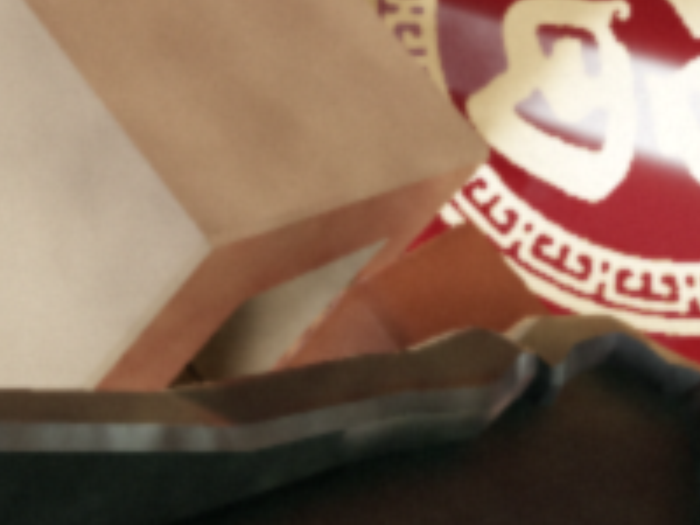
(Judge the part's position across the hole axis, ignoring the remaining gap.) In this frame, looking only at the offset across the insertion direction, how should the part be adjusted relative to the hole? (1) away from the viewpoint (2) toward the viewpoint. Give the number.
1
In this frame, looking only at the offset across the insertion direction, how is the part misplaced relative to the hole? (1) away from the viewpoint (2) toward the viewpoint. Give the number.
2
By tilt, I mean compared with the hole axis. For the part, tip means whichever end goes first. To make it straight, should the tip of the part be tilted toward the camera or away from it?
The tip should be tilted 3.9° toward the camera.
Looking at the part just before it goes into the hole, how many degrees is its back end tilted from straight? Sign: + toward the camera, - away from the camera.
+3.9°
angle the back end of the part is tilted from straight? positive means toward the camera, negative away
+3.9°
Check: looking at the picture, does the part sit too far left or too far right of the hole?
Too far right
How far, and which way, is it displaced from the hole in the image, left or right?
6.2 mm right
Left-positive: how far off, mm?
-6.2 mm
